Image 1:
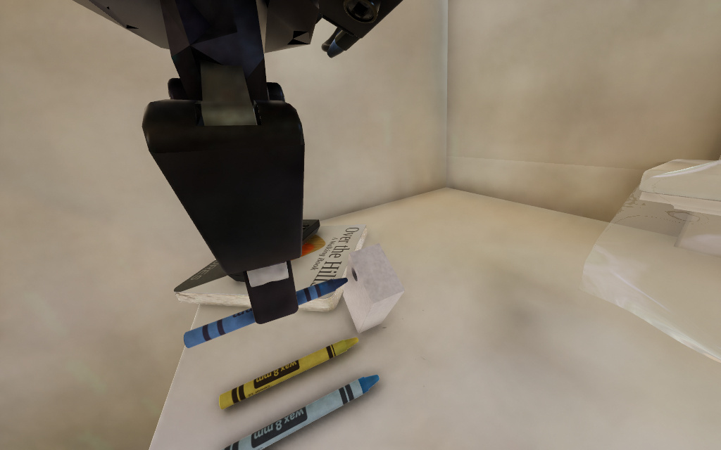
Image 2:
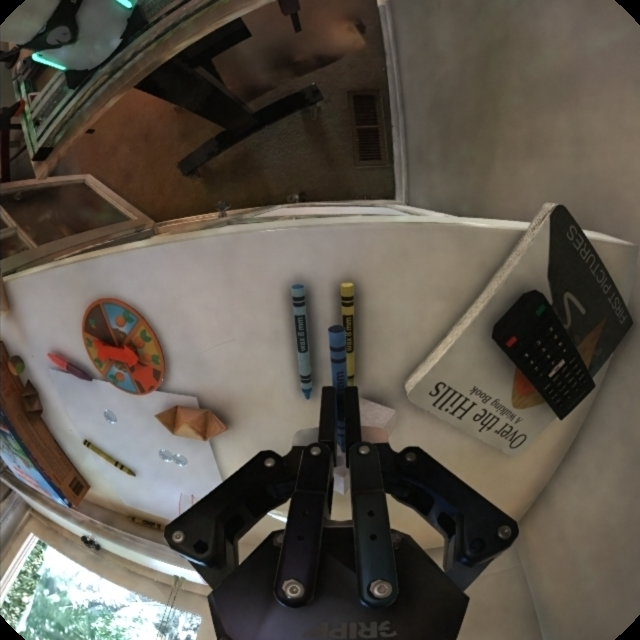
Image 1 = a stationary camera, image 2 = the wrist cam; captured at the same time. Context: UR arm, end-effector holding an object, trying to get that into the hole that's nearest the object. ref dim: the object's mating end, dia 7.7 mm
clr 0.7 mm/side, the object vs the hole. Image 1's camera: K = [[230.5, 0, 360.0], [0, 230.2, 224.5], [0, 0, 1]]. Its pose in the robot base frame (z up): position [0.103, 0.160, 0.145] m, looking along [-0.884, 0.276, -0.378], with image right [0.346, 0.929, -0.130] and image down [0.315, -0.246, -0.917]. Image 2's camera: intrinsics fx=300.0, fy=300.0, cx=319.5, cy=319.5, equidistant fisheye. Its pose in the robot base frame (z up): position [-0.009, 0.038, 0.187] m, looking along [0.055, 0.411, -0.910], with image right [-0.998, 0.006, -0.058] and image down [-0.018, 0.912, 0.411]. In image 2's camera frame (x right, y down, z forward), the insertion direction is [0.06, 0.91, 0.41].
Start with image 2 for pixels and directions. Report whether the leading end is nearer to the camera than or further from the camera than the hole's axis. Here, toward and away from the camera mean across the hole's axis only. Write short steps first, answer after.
Image 2: leading end at (343,451), hole at (338,460)
Image 1: leading end at (347,279), hole at (354,274)
Let g be the gap along the axis, d the offset away from image 2's camera, and s the offset to the right in image 2
s ≈ 3.8 mm
In image 2 it looks 5.6 mm out along the axis: 0.63 g + 0.78 d - 0.01 s = 5.6
In image 1 it looks 5.0 mm out along the axis: 0.97 g + 0.13 d + 0.2 s = 5.0
Solving: g = 3.8 mm, d = 4.1 mm
Final answer: Further
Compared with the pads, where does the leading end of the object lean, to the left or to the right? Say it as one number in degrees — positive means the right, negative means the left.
0
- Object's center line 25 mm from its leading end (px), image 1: (308,294)
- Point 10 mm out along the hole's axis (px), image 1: (338,279)
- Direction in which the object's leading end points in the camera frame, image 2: [0.08, 0.91, 0.41]
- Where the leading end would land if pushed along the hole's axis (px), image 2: (343,455)
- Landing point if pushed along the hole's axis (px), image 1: (353,277)
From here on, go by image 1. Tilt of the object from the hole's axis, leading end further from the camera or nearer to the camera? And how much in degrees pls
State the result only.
1 degree further
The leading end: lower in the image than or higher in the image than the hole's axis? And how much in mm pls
1.4 mm lower
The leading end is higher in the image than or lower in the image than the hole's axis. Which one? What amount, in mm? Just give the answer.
1.4 mm lower
